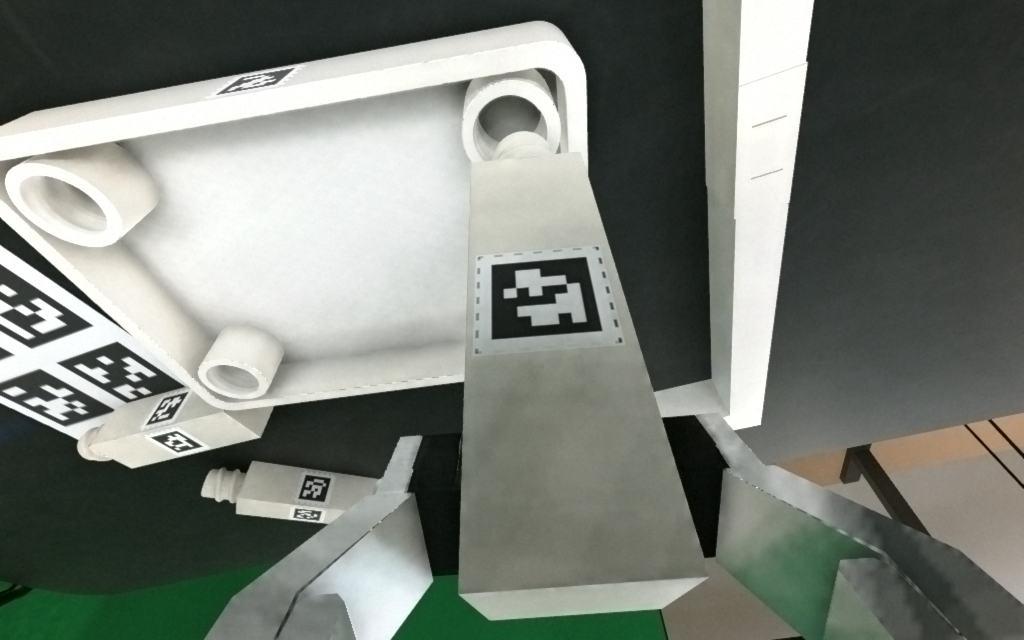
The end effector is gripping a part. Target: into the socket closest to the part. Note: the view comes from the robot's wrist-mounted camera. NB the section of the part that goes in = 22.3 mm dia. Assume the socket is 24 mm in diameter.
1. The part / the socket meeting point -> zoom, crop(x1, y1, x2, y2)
crop(300, 10, 600, 310)
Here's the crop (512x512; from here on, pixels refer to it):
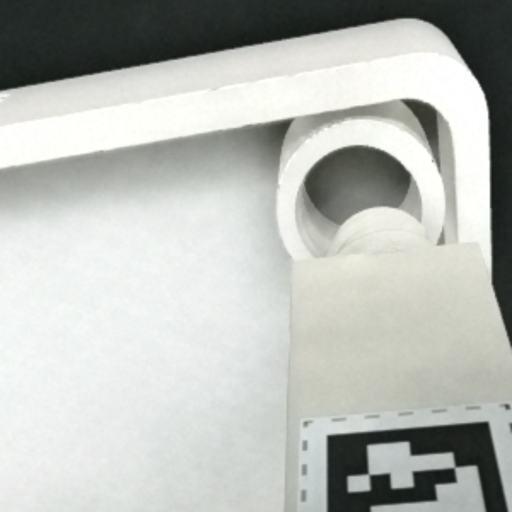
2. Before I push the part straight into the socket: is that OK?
Not yet. Tilt the part's rear end 6 degrees to the near side, pivoting on its leading end. Shift the part 3.0 mm left and 7.5 mm to the near side. Then slide it straight in.
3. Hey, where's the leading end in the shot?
(380, 254)
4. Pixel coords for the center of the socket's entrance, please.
(358, 214)
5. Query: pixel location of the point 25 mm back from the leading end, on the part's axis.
(389, 328)
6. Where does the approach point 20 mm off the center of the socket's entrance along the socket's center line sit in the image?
(363, 257)
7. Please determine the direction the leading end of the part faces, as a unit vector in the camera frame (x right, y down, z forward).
[-0.05, -0.76, 0.65]
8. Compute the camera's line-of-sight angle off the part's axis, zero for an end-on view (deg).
29 degrees
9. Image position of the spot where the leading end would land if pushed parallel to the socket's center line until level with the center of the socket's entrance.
(379, 249)
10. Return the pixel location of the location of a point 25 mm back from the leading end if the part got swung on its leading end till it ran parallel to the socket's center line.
(389, 315)
